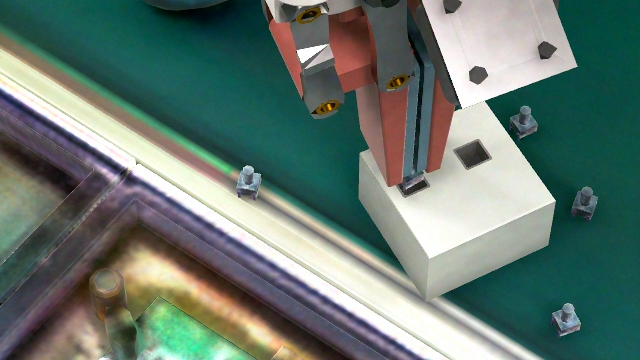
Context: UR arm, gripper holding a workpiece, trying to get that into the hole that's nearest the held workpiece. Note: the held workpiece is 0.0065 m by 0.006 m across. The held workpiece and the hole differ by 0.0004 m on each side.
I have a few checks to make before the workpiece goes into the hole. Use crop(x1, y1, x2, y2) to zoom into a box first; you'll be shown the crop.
crop(360, 150, 460, 250)
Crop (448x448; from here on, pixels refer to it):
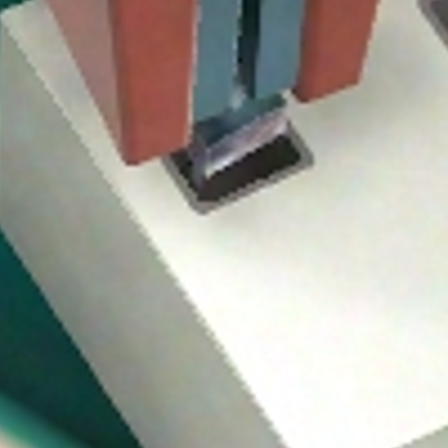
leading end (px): [217, 132]
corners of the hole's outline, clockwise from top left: [149, 125], [251, 80], [304, 160], [202, 206]
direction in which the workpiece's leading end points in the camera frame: [0.00, 0.51, 0.86]
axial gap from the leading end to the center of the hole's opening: 3.3 mm
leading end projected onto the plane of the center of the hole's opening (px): [215, 161]
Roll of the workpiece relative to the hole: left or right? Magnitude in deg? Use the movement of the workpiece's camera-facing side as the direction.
right, 5°
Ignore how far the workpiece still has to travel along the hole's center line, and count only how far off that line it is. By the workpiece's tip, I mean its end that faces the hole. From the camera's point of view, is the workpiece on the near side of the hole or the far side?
The near side.
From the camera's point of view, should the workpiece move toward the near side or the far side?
Toward the far side.
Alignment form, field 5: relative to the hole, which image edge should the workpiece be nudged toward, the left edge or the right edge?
Right edge
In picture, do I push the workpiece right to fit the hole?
Yes
